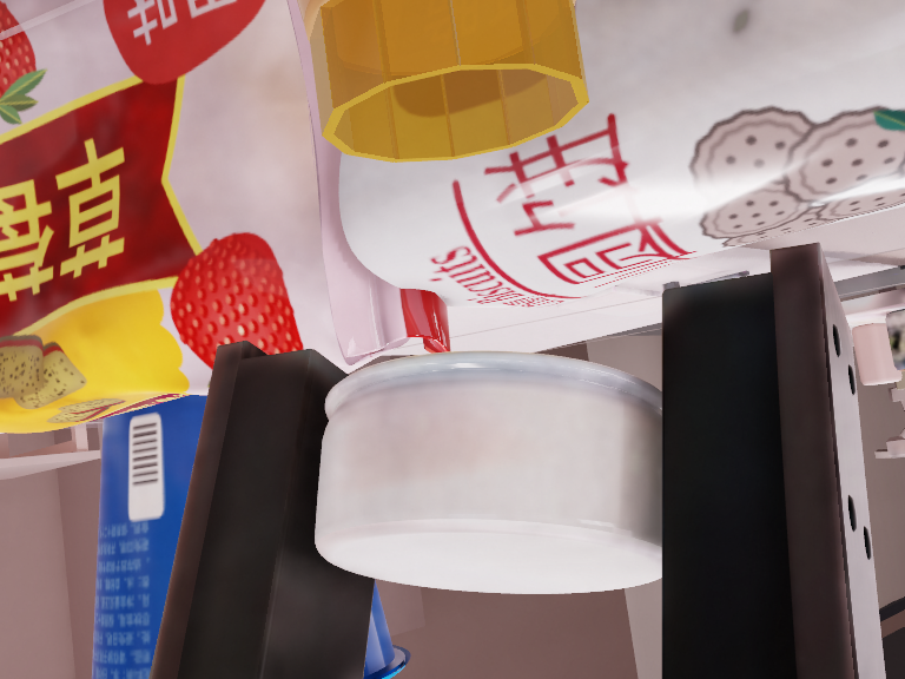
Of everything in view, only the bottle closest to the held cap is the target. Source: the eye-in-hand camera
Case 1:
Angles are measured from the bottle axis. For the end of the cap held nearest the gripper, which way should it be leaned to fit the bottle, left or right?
right

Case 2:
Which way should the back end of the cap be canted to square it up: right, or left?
It should be canted right.

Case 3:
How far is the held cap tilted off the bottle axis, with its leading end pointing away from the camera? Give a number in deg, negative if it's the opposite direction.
16

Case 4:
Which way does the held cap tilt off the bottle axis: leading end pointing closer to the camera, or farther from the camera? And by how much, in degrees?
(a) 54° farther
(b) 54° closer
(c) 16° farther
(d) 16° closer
c

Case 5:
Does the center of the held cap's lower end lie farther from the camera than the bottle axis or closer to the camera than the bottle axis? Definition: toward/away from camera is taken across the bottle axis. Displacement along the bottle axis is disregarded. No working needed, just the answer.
Closer

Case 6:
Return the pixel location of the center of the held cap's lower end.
(499, 414)

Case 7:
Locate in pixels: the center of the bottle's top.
(456, 118)

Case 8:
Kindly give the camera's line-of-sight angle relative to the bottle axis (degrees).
71

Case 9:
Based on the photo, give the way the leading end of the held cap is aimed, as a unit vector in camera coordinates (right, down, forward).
[0.05, -0.92, 0.38]

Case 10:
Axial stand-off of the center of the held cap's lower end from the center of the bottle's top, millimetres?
37.0 mm

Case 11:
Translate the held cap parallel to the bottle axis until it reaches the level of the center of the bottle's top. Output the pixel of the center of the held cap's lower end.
(454, 100)

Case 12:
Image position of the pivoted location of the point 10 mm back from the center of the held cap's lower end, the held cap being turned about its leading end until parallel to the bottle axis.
(512, 503)
